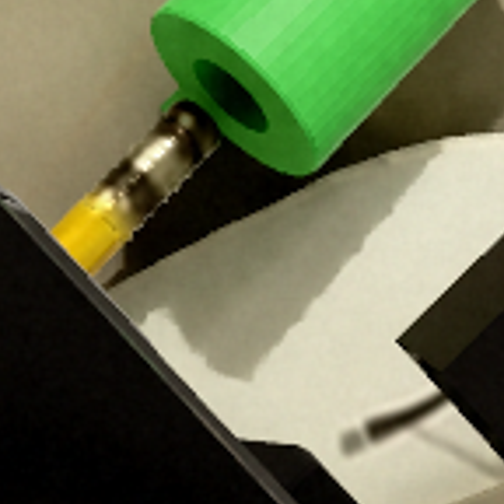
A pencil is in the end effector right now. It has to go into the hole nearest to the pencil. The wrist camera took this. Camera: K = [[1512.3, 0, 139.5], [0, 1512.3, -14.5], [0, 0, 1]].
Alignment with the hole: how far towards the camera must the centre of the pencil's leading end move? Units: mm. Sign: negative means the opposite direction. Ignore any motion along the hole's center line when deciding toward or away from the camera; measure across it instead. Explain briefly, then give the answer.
Leading end at (201, 119), hole at (230, 95)
Gap along the axis ≈ 2.7 mm
Pushed straight in, it lands at (215, 104)
Its miss has a component of 16.8 px farther from the camera
Scale that way ≈ 2.41 px/mm
Offset = 16.8 / 2.41 = 7.0 mm
So: 7.0
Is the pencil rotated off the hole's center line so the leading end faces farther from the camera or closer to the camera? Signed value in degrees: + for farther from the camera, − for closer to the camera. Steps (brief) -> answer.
If it were straight, the pencil would be seen about 73° from end-on
It's seen about 72° from end-on
Its rear end leans 73 - 72 = 1° closer to the camera, so its leading end points farther from the camera
So: 1
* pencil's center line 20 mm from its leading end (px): (95, 229)
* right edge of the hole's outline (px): (266, 131)
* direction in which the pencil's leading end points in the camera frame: [0.67, -0.65, 0.35]
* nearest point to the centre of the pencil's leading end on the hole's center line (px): (215, 110)
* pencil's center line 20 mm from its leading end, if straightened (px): (92, 228)
